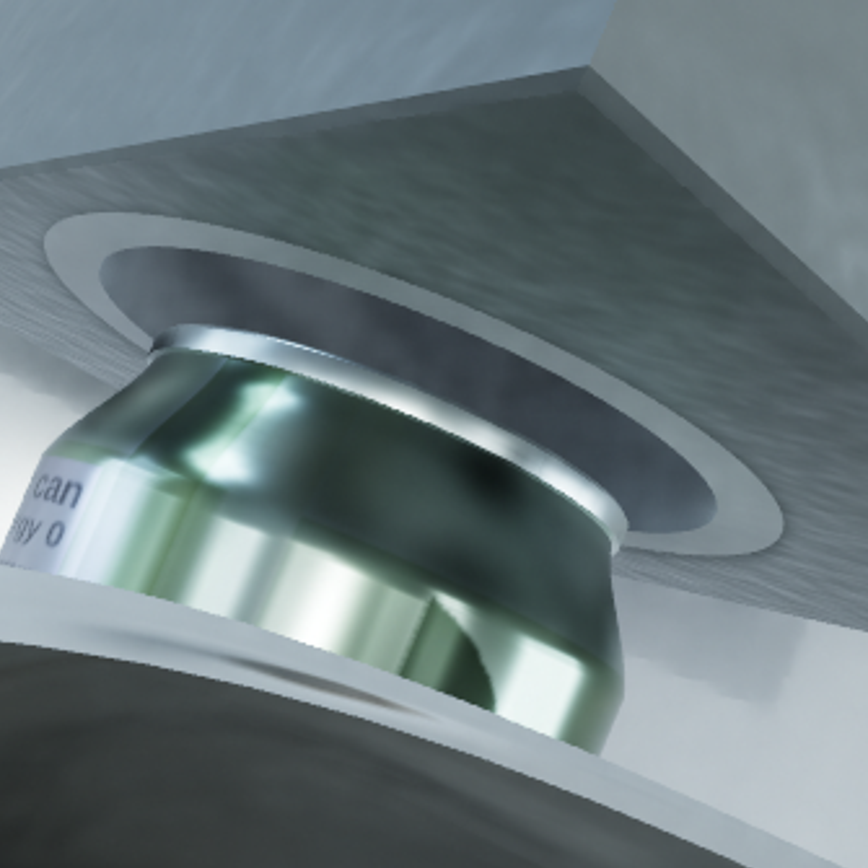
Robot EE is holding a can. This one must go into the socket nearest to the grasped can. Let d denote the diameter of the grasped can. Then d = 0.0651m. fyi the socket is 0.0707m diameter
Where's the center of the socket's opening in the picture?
(394, 402)
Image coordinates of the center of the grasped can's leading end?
(385, 435)
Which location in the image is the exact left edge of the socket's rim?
(101, 283)
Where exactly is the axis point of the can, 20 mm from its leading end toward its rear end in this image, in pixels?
(312, 607)
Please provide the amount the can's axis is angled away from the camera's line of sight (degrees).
79°
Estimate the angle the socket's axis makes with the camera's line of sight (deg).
77°
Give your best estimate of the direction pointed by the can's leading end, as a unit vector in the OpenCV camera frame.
[0.40, -0.92, 0.04]
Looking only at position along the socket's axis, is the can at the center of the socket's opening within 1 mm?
no
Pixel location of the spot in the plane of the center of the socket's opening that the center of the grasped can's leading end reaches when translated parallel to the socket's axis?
(402, 396)
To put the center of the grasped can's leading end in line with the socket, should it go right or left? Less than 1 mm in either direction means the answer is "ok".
ok
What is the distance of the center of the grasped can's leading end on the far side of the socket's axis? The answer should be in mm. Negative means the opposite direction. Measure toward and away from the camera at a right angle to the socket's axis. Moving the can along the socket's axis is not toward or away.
-4.4
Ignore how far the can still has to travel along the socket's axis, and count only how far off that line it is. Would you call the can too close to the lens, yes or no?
Yes
